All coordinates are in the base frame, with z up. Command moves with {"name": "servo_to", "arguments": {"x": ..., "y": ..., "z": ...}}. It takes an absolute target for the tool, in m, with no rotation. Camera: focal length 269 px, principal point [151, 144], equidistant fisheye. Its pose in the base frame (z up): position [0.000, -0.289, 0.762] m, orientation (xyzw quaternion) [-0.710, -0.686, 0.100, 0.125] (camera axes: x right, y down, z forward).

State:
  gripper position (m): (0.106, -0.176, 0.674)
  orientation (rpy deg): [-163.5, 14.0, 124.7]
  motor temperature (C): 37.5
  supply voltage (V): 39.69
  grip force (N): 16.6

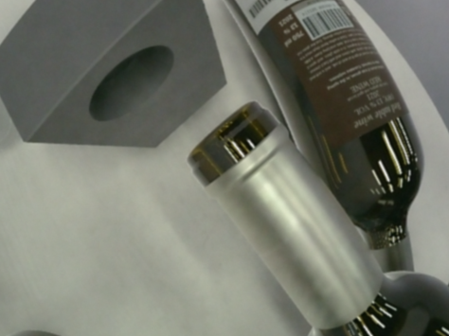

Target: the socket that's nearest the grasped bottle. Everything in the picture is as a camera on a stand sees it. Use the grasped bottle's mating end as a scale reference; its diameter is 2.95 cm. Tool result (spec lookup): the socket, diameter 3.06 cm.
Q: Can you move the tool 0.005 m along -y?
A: {"name": "servo_to", "arguments": {"x": 0.106, "y": -0.181, "z": 0.674}}
